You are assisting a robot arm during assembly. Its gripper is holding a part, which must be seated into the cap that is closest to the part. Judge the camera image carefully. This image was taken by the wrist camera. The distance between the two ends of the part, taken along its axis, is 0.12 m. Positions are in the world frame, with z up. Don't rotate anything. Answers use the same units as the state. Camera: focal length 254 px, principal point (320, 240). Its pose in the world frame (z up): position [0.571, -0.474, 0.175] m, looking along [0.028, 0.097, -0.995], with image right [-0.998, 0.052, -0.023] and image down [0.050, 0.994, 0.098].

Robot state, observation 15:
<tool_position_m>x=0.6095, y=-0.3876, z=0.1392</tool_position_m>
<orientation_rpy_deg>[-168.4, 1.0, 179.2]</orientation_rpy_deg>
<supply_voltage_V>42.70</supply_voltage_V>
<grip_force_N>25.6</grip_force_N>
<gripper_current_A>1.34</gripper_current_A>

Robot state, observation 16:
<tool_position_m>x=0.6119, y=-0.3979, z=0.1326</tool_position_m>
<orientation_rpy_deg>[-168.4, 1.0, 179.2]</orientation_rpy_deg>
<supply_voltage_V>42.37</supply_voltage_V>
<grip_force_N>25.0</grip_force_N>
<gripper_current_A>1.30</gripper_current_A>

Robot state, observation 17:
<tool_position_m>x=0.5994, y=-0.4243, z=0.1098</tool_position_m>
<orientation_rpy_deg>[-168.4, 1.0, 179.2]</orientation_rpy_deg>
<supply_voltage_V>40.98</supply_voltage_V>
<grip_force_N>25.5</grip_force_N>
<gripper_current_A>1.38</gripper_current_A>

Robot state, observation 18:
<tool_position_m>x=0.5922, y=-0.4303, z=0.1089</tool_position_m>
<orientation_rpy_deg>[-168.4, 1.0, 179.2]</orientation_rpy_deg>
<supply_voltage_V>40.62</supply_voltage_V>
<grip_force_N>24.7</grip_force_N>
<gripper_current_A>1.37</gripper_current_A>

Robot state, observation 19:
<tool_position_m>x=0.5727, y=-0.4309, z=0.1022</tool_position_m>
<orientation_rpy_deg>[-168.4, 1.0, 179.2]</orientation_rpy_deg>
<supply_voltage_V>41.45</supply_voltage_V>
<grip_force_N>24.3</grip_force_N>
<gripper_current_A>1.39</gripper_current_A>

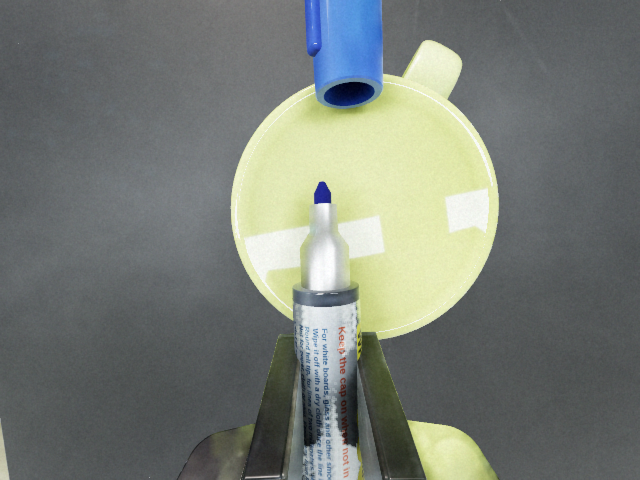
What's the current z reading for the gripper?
0.1022
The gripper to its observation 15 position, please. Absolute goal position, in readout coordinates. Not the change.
x=0.6095, y=-0.3876, z=0.1392
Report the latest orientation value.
[-168.4, 1.0, 179.2]
